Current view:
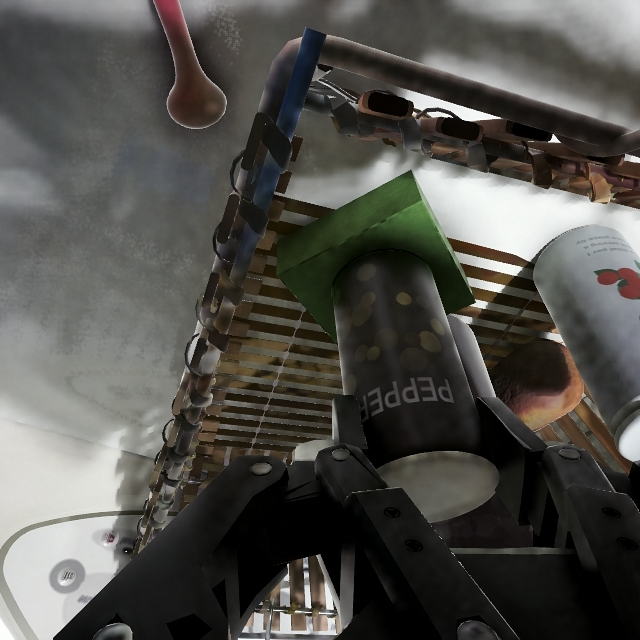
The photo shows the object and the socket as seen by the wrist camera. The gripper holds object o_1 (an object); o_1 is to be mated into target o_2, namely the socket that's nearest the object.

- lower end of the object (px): (381, 287)
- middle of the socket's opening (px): (382, 289)
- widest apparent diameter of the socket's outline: 104 px
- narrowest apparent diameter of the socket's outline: 75 px
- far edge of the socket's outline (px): (389, 324)
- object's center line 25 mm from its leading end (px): (392, 331)
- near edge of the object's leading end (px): (374, 249)
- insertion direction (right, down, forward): [-0.05, -0.70, 0.72]
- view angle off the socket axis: 42°
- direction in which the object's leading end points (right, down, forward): [-0.07, -0.71, 0.71]
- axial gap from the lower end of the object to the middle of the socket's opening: 0.9 mm
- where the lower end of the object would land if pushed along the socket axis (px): (381, 285)
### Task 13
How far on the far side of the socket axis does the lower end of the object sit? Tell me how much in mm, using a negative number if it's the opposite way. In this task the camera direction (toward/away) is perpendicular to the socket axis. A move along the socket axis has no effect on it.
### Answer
-2.0
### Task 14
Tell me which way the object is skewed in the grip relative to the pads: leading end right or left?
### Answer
left
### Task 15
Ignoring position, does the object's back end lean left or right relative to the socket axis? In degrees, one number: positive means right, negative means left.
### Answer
1
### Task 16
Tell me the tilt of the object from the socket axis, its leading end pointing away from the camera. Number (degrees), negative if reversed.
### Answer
-1
